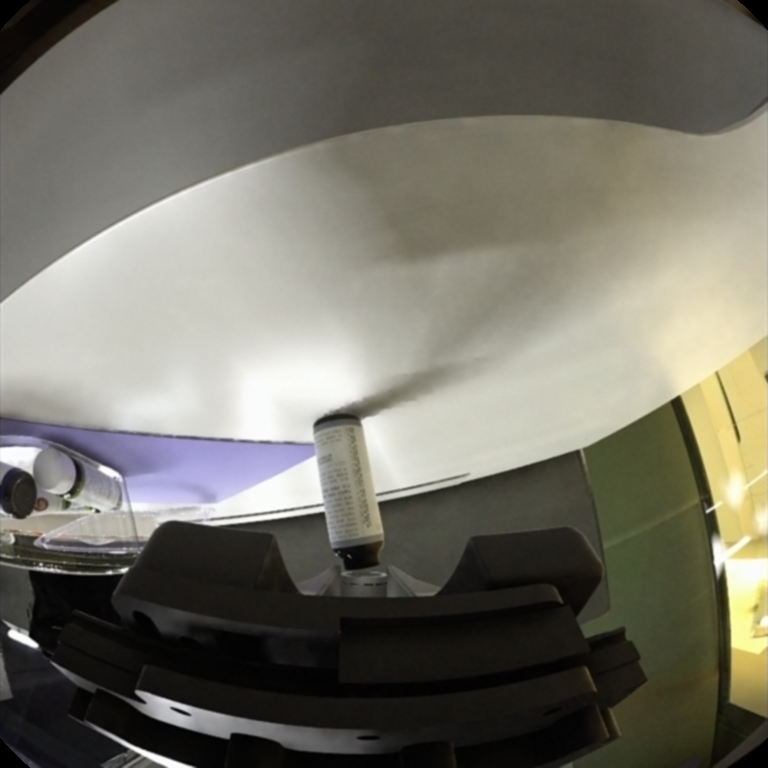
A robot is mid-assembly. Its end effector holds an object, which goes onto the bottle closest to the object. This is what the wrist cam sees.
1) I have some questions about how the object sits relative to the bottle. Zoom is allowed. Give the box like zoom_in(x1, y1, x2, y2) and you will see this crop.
zoom_in(320, 540, 420, 640)
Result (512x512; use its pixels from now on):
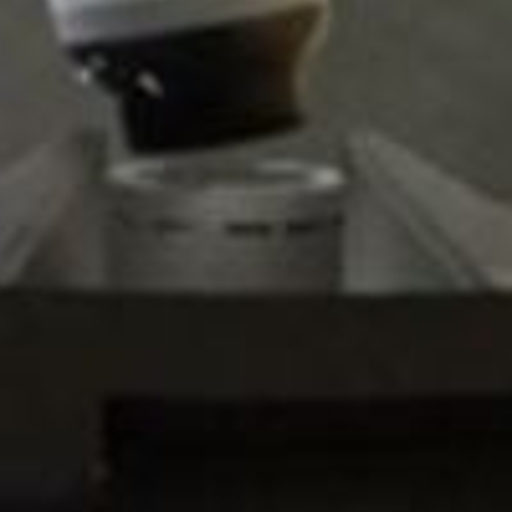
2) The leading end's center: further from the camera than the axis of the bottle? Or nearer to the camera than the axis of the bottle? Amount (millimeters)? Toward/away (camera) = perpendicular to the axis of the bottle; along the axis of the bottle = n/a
Unclear from this view: probably between 6.0 mm nearer and 12.0 mm further. A closer look or another angle would help.
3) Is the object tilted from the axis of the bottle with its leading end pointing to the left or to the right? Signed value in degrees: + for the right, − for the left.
12
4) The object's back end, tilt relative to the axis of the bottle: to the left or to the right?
left
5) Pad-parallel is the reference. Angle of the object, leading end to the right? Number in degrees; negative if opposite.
0
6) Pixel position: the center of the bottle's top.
(218, 138)
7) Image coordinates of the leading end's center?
(225, 175)
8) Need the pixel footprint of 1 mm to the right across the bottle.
11.5
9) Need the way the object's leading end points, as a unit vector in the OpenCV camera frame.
[0.01, -0.92, 0.39]
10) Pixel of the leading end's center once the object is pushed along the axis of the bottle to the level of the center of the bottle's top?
(217, 137)
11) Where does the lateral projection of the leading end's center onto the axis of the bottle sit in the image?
(226, 176)
